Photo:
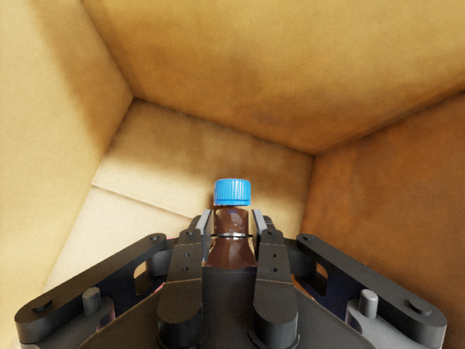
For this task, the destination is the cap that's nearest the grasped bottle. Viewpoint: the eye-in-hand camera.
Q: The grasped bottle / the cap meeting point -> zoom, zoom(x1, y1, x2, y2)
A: zoom(170, 190, 270, 290)
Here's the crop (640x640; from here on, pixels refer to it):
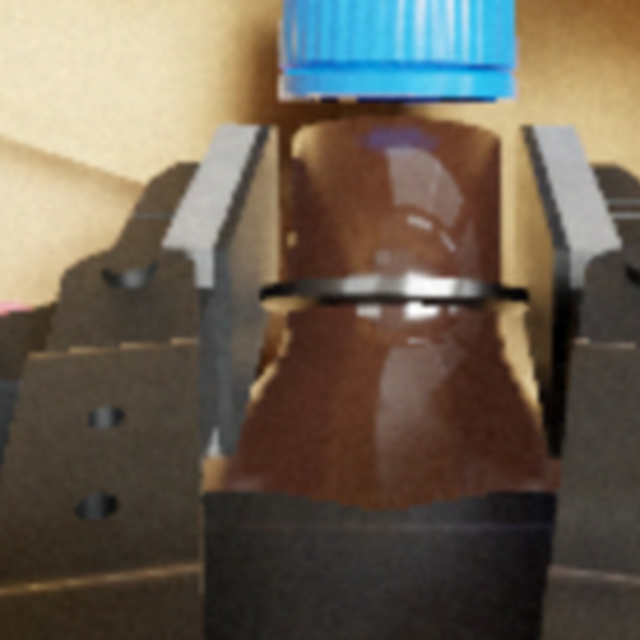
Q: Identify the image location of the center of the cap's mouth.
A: (397, 98)
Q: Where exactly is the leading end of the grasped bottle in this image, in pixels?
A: (397, 140)
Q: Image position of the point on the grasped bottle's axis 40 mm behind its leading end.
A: (392, 502)
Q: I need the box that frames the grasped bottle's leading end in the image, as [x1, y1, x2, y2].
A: [294, 116, 500, 161]
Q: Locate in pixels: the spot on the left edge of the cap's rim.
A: (293, 97)
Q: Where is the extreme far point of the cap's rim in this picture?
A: (397, 102)
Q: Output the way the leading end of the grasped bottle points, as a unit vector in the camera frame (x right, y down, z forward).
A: [0.01, -0.92, 0.40]
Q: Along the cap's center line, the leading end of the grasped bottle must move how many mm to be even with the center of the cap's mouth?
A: 5.2 mm
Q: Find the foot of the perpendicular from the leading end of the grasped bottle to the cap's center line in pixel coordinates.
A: (396, 140)
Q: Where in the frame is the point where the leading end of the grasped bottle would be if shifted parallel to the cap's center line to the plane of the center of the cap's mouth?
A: (397, 97)
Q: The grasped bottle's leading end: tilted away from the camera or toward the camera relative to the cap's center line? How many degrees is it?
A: away, 12°
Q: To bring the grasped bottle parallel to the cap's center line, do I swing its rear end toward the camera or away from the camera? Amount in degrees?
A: away, 12°
